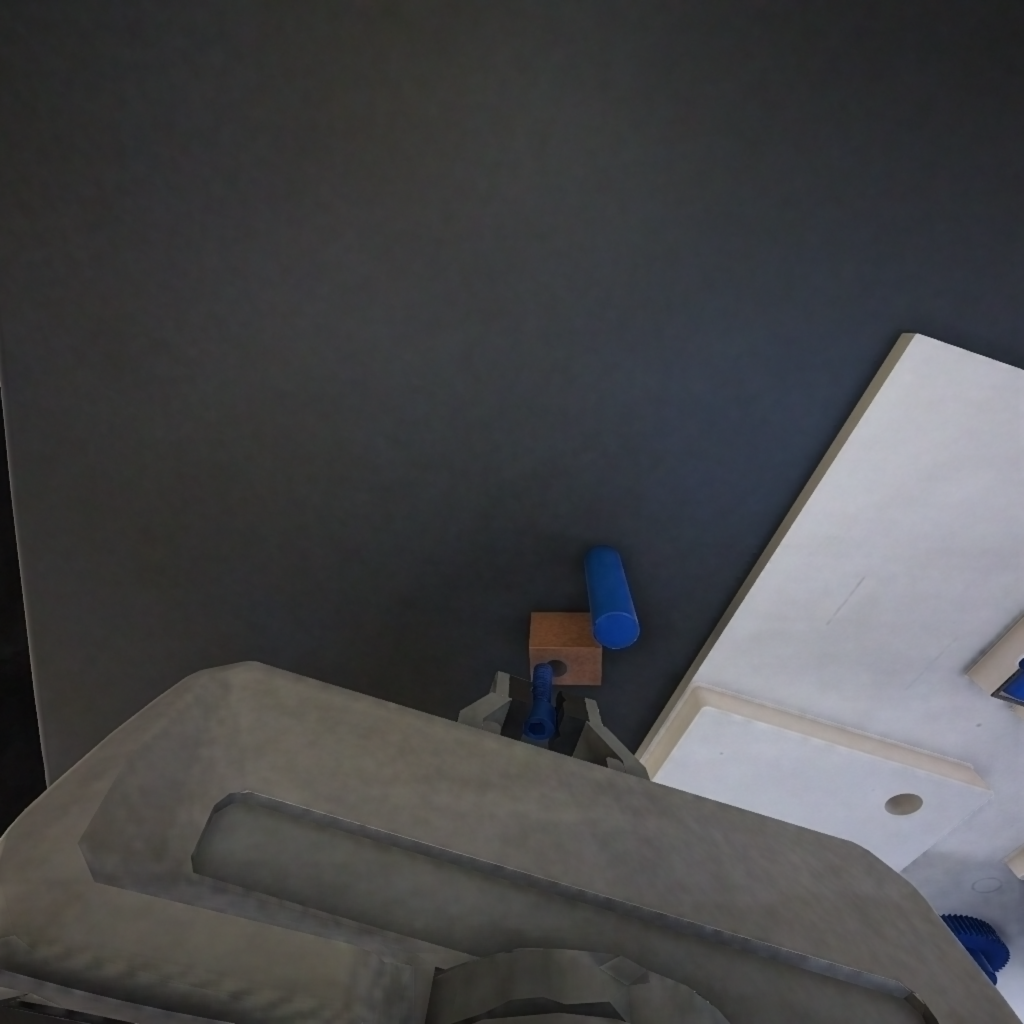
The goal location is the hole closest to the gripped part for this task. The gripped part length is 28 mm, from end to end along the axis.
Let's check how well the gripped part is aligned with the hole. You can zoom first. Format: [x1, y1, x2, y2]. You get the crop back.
[510, 620, 650, 760]
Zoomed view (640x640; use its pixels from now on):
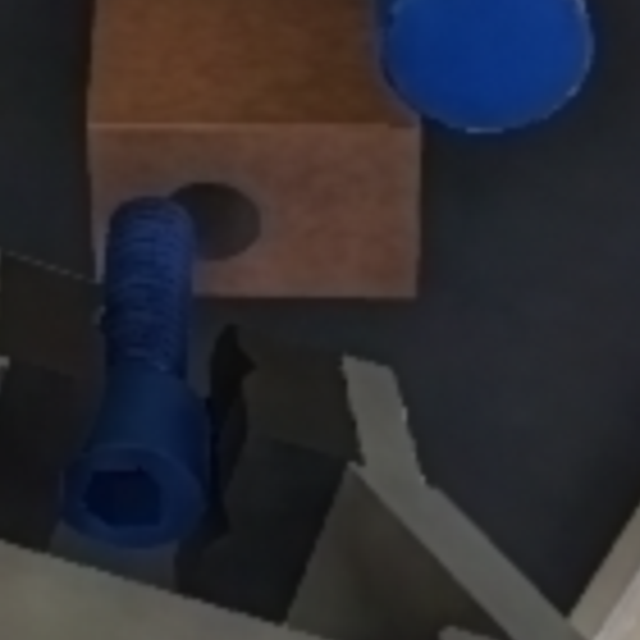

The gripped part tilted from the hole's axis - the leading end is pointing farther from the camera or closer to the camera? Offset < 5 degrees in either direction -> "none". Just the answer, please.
none

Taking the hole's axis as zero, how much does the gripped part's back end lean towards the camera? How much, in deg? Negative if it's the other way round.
-4

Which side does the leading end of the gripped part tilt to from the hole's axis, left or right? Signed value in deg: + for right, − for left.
2

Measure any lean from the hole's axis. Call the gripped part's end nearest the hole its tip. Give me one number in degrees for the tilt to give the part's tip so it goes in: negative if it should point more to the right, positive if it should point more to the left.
+2°

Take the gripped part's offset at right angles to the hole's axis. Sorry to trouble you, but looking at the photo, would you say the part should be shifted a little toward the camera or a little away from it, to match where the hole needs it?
away

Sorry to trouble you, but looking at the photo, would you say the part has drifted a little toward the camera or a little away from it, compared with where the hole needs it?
toward

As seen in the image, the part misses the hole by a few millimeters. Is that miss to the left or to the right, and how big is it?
To the left, 5.4 mm

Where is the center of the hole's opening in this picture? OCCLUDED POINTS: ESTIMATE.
(209, 222)

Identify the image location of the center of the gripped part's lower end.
(152, 228)

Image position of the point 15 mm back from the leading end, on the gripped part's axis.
(143, 362)

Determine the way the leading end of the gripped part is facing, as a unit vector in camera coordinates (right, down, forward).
[0.11, -0.46, 0.88]

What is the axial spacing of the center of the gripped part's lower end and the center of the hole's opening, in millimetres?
6.8

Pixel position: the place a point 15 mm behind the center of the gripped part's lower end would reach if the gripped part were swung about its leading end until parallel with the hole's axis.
(148, 354)

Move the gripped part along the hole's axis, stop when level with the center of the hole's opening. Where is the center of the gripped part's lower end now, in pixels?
(153, 176)

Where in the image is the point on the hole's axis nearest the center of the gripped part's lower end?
(209, 274)
